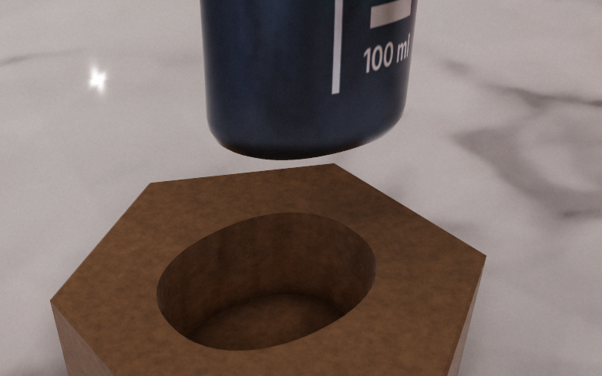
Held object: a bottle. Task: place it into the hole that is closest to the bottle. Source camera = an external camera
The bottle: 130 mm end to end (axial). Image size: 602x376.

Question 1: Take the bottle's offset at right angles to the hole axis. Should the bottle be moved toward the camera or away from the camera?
toward the camera
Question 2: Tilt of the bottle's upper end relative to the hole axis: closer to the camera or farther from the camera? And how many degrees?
11° farther
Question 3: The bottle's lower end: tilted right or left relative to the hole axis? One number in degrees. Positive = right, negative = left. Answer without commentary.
-1
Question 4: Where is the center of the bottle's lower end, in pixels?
(304, 132)
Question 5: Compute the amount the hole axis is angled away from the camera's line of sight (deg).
49
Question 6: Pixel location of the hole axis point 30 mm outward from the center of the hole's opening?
(266, 135)
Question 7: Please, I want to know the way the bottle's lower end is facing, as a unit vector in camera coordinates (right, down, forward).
[0.05, 0.84, 0.53]
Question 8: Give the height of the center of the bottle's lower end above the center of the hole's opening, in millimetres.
20.0
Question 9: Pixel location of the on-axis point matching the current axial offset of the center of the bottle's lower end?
(266, 186)
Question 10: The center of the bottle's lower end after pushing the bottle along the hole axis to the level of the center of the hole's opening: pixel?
(301, 219)
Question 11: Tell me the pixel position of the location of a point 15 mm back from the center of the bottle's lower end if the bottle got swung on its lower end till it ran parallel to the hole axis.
(307, 55)
